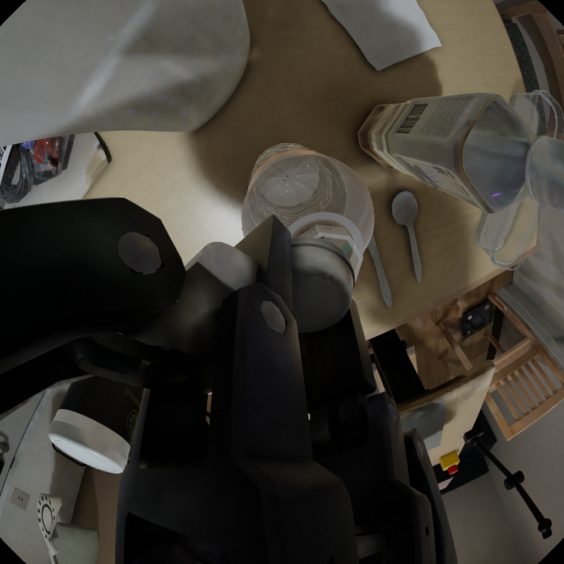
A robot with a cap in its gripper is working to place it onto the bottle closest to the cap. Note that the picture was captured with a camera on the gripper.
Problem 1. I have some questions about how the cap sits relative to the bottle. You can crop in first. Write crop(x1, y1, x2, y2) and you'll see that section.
crop(190, 170, 380, 360)
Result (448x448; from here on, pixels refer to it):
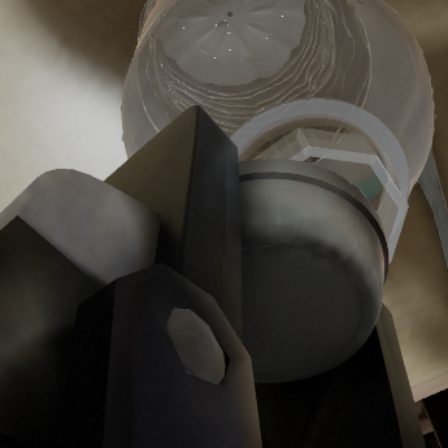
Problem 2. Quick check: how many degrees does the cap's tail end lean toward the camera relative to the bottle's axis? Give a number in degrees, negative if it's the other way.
-5
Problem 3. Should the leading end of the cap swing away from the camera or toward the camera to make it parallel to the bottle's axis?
Away
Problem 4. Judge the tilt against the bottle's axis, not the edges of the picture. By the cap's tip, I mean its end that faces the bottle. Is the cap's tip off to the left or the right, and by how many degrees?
The right, 10°
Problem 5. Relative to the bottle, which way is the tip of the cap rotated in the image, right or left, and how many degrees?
Right, 10 degrees
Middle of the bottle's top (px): (324, 227)
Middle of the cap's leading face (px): (270, 255)
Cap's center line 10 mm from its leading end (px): (269, 309)
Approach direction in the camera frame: [-0.05, -0.53, 0.85]
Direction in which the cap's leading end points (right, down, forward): [0.08, -0.64, 0.76]
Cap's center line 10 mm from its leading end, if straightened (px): (281, 300)
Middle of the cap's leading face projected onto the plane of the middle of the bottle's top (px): (266, 236)
